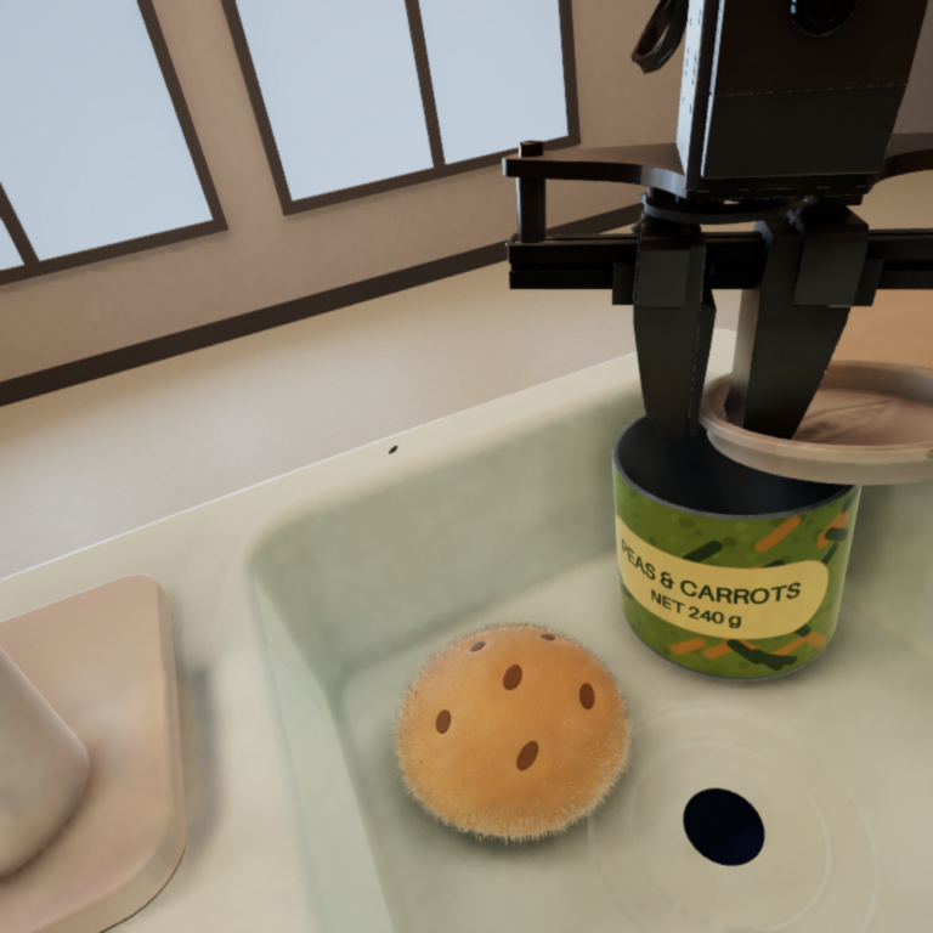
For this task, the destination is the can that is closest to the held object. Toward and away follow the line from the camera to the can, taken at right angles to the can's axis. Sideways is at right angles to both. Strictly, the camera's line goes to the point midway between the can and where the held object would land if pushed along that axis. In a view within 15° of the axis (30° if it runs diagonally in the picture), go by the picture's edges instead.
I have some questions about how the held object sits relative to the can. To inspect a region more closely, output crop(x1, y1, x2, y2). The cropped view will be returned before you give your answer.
crop(473, 250, 933, 710)
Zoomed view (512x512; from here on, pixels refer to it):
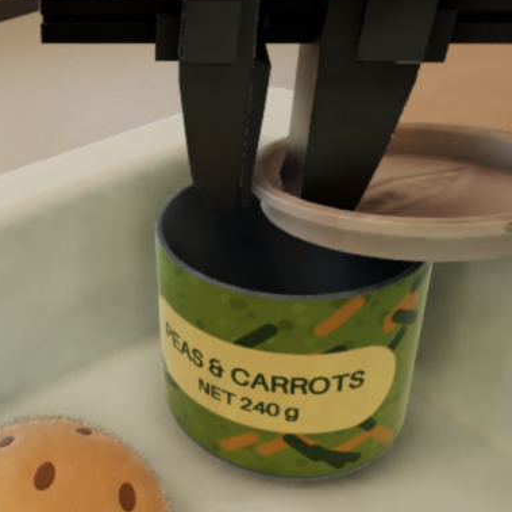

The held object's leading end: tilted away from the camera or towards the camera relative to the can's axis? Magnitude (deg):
8° towards

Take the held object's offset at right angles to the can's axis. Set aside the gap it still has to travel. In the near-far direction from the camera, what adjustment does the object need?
Move it farther from the camera.

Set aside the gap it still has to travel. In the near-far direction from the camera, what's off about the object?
It's too near the camera.

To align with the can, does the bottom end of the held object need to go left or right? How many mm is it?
23.0 mm left

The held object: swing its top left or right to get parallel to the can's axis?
Right

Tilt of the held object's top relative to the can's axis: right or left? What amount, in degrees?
2° left

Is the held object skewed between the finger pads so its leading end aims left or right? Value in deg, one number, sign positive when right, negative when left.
5
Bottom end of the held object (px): [398, 204]
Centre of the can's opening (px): [287, 220]
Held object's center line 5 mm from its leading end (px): [400, 183]
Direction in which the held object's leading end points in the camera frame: [0.13, 0.91, 0.40]
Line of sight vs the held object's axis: 68°
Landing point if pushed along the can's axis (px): [394, 234]
